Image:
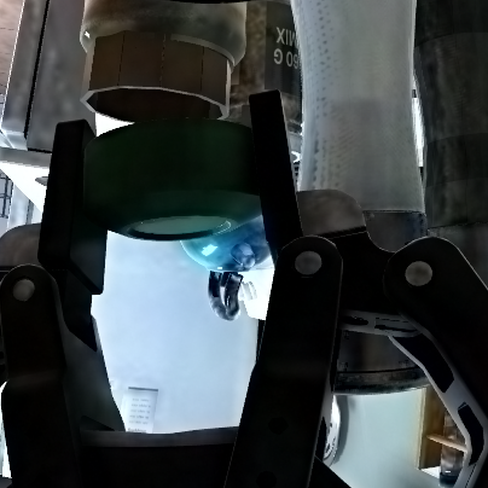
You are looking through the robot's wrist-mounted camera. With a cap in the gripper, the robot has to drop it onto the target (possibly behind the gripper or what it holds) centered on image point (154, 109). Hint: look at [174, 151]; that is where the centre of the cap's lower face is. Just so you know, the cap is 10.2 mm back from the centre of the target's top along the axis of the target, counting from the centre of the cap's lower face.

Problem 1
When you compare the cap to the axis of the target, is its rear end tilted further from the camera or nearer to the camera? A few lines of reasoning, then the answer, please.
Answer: If it were straight, the cap would be seen about 78° from end-on
It's seen about 70° from end-on
Its rear end leans 78 - 70 = 8° nearer to the camera, so its leading end points further from the camera
Answer: Nearer
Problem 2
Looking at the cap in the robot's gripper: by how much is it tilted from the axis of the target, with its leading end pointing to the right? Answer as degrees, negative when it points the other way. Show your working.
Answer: Leading end at [174, 151]
10 mm back along its center line: [176, 192]
If it were straight, that would be at [170, 193]
The difference has a component of 6.1 px to the right
At about 4.51 px/mm, that's 6.1 / 4.51 = 1.4 mm
Its rear end leans asin(1.4 / 10) = 8° that way, so its leading end points to the left
Answer: -8
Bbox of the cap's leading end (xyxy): [84, 117, 263, 177]
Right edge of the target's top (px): [228, 115]
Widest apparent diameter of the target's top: 146 px
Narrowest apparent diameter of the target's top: 39 px
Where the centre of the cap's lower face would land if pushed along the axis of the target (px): [177, 109]
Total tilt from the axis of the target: 11 degrees
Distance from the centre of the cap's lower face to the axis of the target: 5.8 mm
